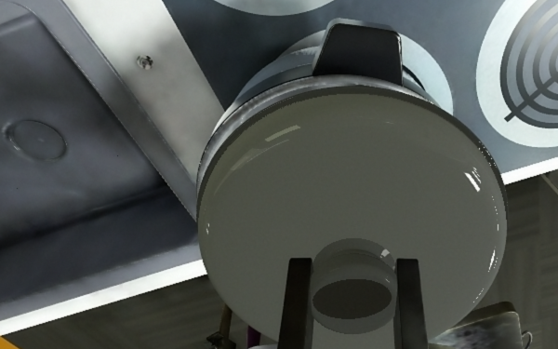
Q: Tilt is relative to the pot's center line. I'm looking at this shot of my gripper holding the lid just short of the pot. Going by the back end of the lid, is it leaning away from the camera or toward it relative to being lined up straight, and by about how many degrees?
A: Toward the camera, 7°

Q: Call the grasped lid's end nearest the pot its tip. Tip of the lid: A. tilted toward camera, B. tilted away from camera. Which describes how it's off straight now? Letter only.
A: B

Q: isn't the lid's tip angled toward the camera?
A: no

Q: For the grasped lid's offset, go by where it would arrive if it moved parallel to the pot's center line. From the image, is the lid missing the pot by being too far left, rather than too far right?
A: No

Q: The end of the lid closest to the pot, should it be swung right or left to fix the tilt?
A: It should be swung left.

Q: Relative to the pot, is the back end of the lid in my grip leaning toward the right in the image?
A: No

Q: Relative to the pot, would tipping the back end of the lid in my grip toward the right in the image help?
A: Yes

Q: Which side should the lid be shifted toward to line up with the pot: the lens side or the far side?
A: the far side

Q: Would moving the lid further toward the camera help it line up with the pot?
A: No

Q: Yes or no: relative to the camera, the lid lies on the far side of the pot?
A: No
